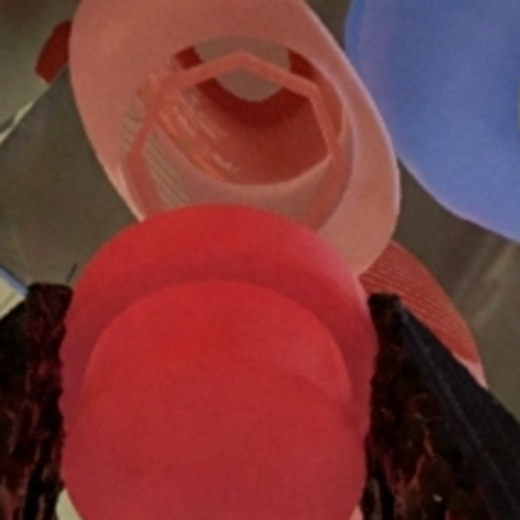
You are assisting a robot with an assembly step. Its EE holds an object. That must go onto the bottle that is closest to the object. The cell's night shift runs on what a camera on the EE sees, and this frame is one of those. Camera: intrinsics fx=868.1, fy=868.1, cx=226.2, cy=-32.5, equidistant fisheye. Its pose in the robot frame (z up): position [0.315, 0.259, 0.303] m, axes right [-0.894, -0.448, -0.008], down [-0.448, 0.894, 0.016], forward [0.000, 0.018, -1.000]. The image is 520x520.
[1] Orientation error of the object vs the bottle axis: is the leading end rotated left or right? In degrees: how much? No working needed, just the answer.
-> 0°

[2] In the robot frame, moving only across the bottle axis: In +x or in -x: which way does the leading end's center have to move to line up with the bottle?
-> +x

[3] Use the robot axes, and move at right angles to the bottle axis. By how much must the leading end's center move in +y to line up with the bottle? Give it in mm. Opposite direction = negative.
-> -16

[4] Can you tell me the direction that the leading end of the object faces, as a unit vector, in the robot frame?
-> [0.02, -0.05, -1.00]

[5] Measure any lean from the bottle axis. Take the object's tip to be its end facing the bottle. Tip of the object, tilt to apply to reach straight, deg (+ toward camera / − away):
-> -3°

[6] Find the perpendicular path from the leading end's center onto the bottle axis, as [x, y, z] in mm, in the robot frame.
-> [5.5, -15.9, 0.0]

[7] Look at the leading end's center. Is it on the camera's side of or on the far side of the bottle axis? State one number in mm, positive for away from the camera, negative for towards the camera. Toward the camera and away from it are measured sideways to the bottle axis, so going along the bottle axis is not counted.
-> 17

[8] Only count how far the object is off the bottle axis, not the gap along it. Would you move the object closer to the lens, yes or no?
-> Yes
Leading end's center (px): (218, 345)
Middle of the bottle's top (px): (236, 166)
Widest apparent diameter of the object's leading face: 306 px
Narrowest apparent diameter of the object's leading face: 260 px
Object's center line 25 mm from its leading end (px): (213, 472)

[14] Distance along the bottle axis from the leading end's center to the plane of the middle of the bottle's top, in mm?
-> Hard to tell when looking along the axis: probably 20 to 33 mm. A side view would help.
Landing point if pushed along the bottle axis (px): (221, 279)
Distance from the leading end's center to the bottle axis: 17 mm
